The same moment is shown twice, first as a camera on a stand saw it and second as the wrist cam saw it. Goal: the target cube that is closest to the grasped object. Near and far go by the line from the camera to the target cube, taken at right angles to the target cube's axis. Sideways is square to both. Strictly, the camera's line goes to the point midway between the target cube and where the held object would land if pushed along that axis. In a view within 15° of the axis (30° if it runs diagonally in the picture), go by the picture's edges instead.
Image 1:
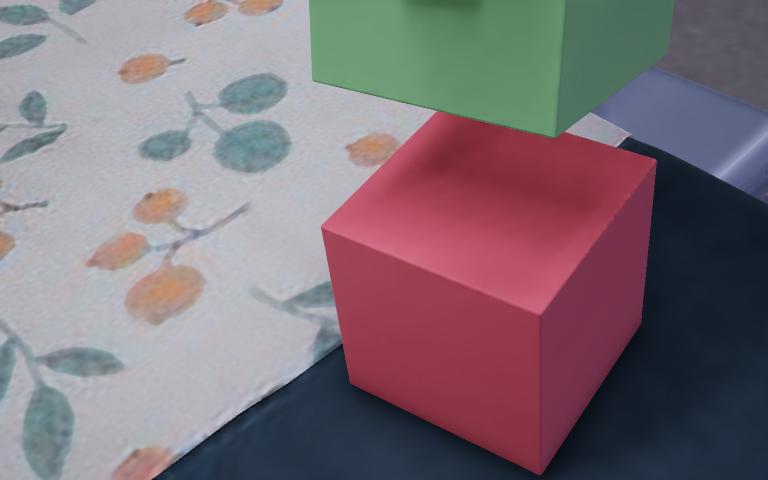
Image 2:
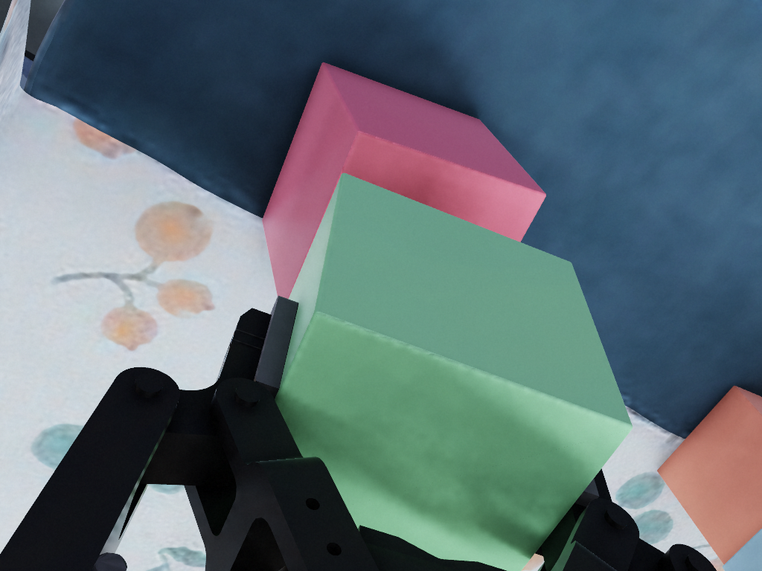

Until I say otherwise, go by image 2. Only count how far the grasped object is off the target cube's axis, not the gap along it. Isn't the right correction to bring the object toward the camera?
No

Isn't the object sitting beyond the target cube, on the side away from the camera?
No

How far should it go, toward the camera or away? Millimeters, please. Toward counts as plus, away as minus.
-4.8 mm

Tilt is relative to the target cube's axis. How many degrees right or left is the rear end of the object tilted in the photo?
12.6° left.

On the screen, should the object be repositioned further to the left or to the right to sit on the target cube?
It should be repositioned further to the right.

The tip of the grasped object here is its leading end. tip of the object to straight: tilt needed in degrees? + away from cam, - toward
-7.5°

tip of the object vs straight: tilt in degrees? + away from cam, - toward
+7.5°
